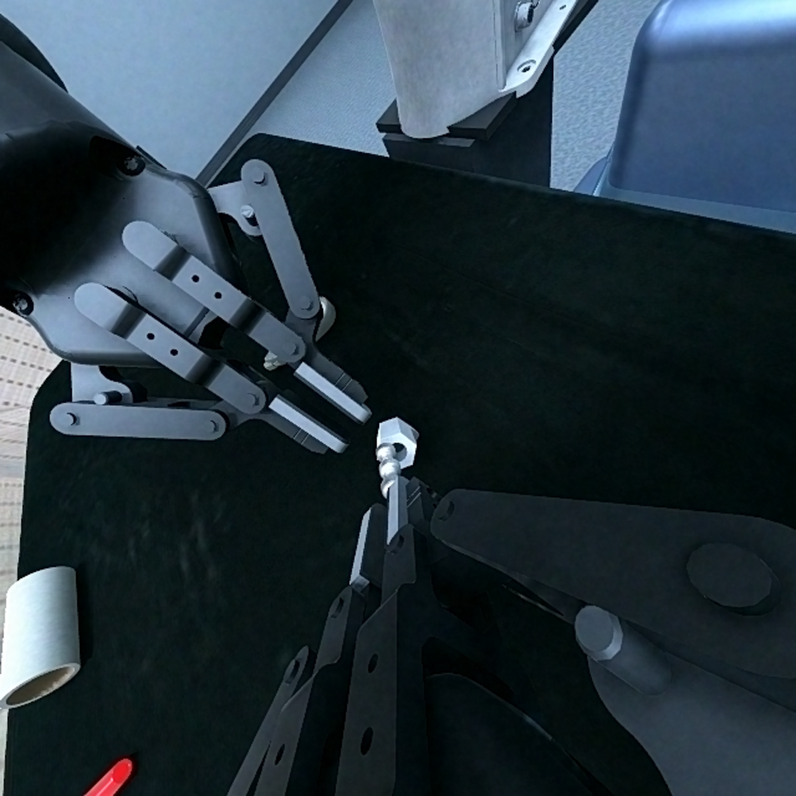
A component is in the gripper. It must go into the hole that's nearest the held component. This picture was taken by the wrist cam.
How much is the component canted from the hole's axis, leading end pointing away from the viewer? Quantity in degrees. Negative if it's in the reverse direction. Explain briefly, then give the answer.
Leading end at (385, 450)
20 mm back along its center line: (390, 471)
If it were straight, that would be at (386, 466)
The difference has a component of 6.1 px away from the viewer
At about 1.87 px/mm, that's 6.1 / 1.87 = 3.3 mm
Its rear end leans asin(3.3 / 20) = 9° that way, so its leading end points toward the viewer
Answer: -9
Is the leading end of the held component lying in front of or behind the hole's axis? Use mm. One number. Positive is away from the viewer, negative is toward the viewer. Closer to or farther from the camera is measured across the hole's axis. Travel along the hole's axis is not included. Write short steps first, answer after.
Leading end at (385, 450), hole at (397, 452)
Gap along the axis ≈ 2.0 mm
Pushed straight in, it lands at (385, 449)
Its miss has a component of 4.5 px toward the viewer
Scale that way ≈ 1.66 px/mm
Offset = 4.5 / 1.66 = 2.7 mm
Answer: -2.7
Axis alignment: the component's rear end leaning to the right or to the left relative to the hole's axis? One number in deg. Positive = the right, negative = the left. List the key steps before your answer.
Leading end at (385, 450)
20 mm back along its center line: (390, 471)
If it were straight, that would be at (386, 466)
The difference has a component of 3.1 px to the right
At about 2.02 px/mm, that's 3.1 / 2.02 = 1.5 mm
Its rear end leans asin(1.5 / 20) = 4° that way, so its leading end points to the left
Answer: 4
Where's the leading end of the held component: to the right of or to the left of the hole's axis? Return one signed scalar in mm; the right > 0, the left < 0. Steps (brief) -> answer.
Leading end at (385, 450), hole at (397, 452)
Gap along the axis ≈ 2.0 mm
Pushed straight in, it lands at (385, 449)
Its miss has a component of 11.2 px to the left
Scale that way ≈ 1.76 px/mm
Offset = 11.2 / 1.76 = 6.4 mm
Answer: -6.4
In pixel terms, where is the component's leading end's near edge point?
(384, 442)
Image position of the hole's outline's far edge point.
(398, 462)
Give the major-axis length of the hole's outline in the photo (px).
21 px
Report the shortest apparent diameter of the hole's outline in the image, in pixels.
19 px
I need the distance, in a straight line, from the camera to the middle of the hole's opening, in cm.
17.0 cm
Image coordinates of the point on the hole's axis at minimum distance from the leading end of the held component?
(397, 453)
